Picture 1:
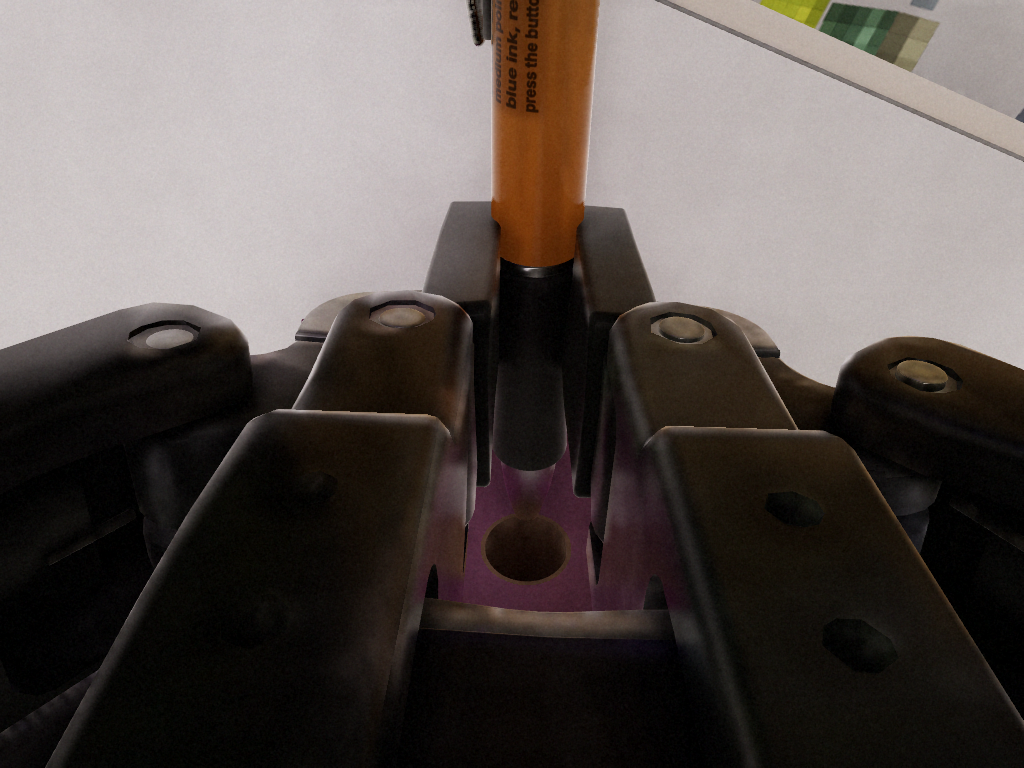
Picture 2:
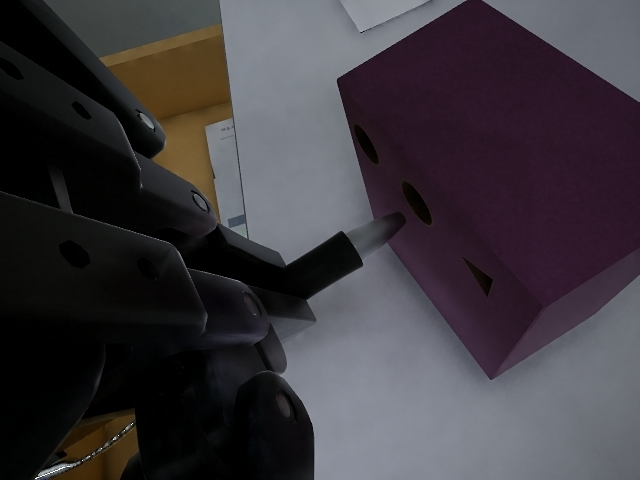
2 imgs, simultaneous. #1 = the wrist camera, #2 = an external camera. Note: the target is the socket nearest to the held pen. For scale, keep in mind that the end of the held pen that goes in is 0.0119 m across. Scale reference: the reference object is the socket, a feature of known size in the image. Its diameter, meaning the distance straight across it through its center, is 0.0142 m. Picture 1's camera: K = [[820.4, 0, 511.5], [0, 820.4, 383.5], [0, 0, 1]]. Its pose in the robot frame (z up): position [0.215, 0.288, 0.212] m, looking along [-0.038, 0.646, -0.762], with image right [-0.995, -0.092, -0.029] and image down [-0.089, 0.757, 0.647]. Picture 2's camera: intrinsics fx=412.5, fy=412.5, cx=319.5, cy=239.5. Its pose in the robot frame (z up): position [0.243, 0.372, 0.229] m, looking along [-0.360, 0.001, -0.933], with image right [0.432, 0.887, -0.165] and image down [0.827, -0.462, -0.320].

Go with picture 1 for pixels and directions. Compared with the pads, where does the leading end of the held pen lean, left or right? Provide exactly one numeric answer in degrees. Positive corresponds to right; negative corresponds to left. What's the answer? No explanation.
1
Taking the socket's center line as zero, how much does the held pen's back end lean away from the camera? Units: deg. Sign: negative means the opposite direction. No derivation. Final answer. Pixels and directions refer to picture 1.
0
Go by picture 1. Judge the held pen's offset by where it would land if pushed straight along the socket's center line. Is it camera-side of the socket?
No.
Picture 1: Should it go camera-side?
Yes.
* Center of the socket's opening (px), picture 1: (526, 547)
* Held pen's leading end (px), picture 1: (526, 514)
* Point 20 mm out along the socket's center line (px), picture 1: (529, 466)
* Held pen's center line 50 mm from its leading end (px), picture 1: (535, 268)
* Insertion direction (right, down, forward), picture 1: [-0.01, 0.76, 0.65]
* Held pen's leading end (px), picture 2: (403, 216)
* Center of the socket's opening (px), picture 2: (416, 203)
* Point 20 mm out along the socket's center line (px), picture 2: (354, 241)
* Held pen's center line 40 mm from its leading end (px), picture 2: (282, 291)
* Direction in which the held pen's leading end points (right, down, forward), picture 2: [0.85, -0.52, 0.04]
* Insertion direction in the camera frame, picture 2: [0.85, -0.53, 0.03]
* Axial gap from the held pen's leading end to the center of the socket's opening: 4.3 mm
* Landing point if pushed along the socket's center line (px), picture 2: (415, 208)
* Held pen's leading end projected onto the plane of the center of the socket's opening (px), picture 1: (525, 530)
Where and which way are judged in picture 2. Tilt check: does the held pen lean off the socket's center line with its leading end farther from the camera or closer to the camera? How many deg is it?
0°
